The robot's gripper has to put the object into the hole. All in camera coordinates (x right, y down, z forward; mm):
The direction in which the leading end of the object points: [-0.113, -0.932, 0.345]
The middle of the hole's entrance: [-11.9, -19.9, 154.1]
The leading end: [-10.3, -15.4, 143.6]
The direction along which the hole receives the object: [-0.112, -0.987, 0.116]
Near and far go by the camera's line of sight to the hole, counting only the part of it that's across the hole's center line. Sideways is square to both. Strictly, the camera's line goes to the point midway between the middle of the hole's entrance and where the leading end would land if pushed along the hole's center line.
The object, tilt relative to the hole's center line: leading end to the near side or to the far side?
Far side
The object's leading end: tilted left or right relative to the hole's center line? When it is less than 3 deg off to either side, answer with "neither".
neither
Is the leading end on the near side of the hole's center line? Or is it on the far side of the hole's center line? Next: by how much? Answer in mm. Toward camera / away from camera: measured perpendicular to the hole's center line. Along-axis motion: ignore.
9.9 mm to the near side
